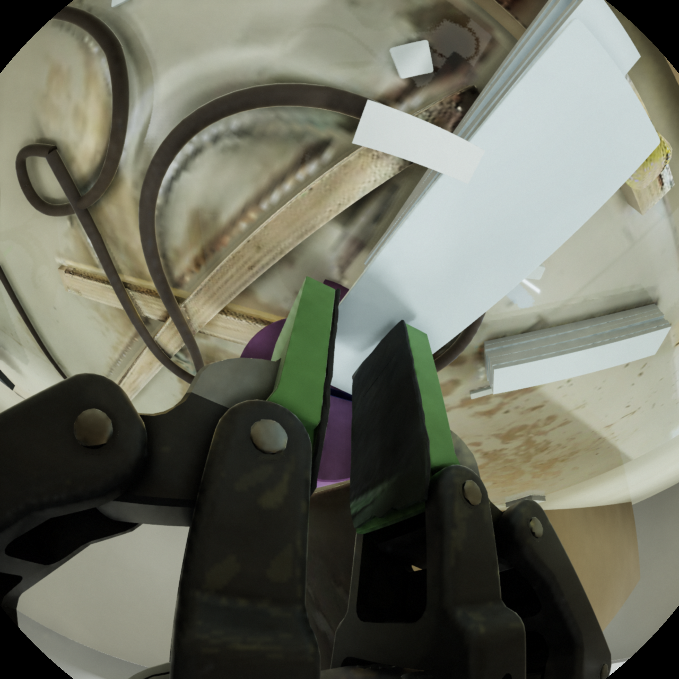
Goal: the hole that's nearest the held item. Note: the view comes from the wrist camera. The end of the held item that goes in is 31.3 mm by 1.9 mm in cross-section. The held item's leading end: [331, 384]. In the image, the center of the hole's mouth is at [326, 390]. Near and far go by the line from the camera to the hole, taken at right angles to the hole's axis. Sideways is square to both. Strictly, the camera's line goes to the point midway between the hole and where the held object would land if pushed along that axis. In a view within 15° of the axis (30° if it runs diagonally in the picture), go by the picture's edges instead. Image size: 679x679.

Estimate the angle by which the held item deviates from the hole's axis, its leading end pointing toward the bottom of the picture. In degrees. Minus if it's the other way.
+1.2

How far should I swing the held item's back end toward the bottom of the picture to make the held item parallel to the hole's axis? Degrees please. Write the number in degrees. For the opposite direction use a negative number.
+1.2

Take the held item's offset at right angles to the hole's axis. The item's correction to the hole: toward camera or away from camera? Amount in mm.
Toward camera, 2 mm.

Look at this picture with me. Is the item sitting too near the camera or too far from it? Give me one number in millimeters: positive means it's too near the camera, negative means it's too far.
-2 mm

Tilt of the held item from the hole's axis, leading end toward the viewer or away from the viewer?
toward

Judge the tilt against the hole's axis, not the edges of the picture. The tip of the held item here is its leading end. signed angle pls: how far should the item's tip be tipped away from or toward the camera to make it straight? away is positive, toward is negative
+4.4°

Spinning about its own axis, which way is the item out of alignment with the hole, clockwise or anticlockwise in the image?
It's out clockwise.

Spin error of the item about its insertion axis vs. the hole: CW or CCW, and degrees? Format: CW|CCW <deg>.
CW 8.0
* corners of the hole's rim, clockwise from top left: [284, 374], [364, 398], [364, 404], [283, 380]
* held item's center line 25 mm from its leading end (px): [371, 345]
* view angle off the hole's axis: 34.6°
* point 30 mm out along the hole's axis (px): [371, 349]
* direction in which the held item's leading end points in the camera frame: [-0.48, 0.56, 0.67]
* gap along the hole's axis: 2 mm
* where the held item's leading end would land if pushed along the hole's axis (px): [329, 386]
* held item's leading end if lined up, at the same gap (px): [329, 388]
